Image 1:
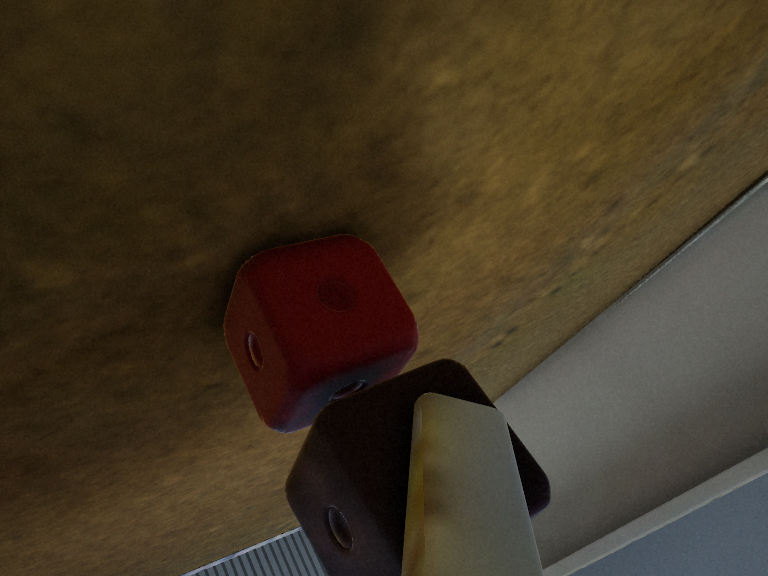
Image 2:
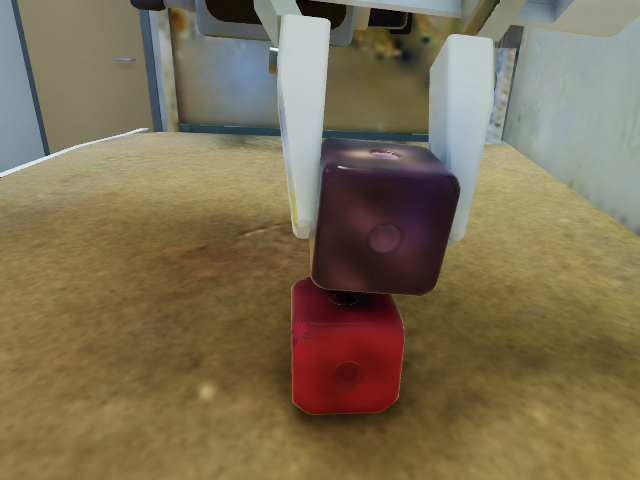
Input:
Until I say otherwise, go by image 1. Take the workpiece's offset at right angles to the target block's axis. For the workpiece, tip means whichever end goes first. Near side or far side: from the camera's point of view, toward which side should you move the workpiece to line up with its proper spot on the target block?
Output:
Far side
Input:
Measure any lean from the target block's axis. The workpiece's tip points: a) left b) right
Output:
a
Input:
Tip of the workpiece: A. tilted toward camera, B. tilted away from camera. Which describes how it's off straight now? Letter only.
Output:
B
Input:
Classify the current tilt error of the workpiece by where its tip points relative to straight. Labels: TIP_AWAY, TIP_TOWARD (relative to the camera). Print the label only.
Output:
TIP_AWAY
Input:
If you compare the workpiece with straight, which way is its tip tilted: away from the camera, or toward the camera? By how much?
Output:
Away from the camera, 3 degrees
